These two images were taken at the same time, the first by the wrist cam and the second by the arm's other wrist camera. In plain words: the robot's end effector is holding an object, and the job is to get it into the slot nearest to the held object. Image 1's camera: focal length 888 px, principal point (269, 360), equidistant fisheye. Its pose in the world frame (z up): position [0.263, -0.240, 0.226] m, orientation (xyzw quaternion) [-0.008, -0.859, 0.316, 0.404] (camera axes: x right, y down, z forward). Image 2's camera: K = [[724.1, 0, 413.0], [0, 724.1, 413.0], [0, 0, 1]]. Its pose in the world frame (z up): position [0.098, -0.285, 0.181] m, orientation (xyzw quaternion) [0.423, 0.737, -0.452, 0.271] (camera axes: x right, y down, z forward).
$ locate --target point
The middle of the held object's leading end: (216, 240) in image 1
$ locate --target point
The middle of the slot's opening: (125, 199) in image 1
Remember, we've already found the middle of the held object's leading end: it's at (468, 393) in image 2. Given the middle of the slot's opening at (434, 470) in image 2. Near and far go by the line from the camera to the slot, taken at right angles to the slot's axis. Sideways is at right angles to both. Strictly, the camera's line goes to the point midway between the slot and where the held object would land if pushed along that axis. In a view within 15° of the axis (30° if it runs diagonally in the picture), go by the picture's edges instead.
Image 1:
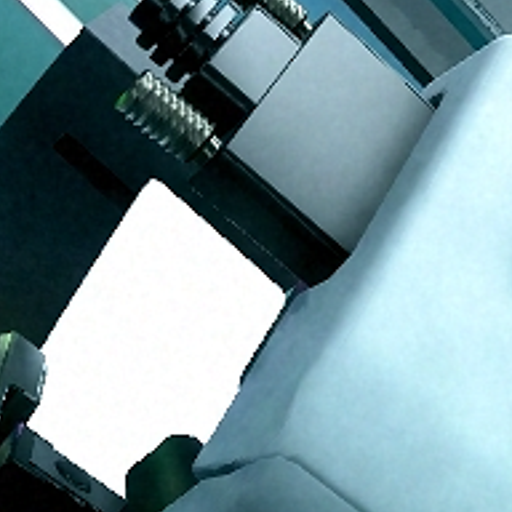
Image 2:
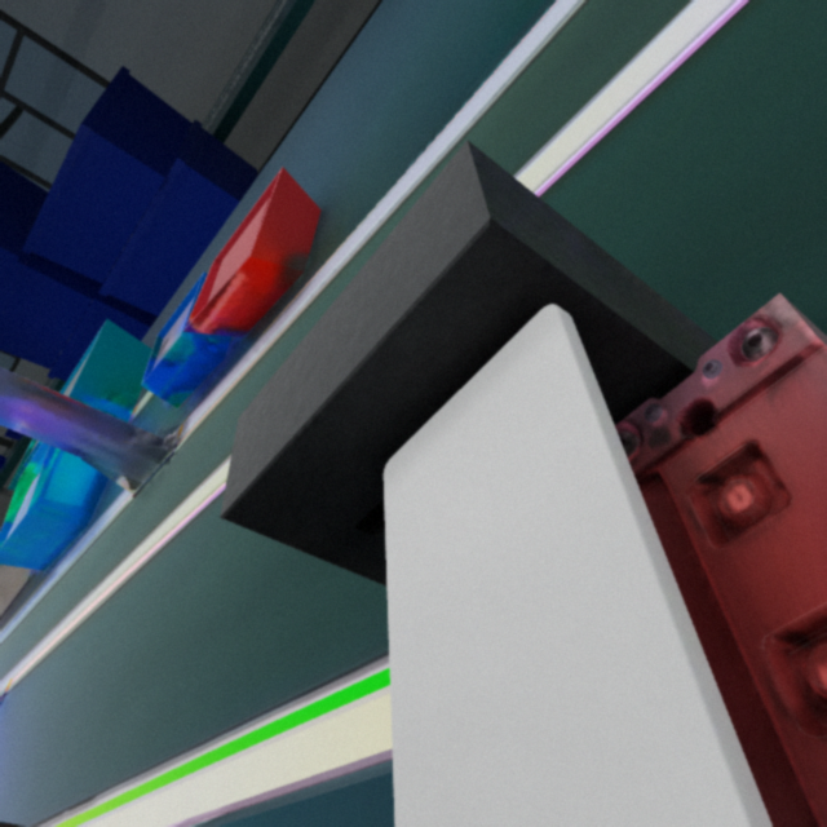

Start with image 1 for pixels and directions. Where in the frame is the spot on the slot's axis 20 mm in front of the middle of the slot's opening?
(107, 226)
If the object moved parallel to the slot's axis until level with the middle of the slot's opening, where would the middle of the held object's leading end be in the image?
(220, 229)
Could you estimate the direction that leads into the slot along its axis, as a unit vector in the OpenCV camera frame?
[0.13, -0.55, 0.83]
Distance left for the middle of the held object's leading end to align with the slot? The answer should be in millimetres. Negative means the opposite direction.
31
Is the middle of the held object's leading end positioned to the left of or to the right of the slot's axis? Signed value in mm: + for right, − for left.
31
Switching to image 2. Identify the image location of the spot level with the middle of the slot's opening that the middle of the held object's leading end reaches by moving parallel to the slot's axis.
(464, 370)
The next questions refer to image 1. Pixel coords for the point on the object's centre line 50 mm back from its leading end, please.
(182, 323)
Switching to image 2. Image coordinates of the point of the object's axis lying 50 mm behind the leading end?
(503, 589)
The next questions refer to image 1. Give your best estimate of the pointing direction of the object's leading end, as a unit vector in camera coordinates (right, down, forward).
[0.13, -0.55, 0.83]
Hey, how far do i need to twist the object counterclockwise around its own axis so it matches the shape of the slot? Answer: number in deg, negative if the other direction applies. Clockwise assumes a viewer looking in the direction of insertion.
-1
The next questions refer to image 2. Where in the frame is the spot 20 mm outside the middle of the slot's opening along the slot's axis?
(441, 533)
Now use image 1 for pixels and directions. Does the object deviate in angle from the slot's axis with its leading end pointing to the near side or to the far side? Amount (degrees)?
0°
